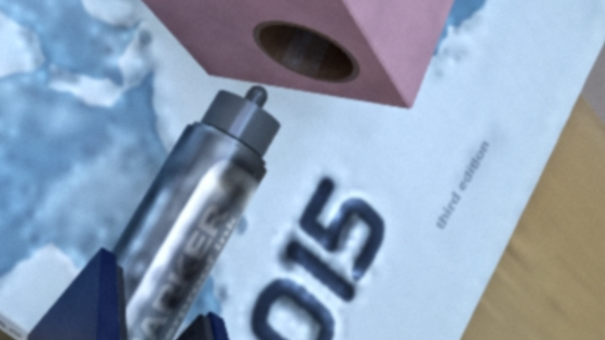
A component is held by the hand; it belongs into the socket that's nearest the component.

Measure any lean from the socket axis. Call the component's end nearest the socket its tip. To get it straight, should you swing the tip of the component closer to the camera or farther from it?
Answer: farther
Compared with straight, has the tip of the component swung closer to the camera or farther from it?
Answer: closer
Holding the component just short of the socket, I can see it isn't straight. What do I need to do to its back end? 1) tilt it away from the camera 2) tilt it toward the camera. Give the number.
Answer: 2
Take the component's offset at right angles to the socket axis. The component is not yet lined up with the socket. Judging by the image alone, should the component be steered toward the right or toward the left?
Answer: Toward the right
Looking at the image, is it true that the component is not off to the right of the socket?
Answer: Yes
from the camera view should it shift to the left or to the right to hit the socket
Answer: to the right
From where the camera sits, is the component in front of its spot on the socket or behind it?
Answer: behind
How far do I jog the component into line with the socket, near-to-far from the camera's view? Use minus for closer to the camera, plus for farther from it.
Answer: -8.5 mm
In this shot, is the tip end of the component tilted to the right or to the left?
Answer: It's tilted to the right.
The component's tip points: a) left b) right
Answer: b
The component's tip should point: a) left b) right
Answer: a
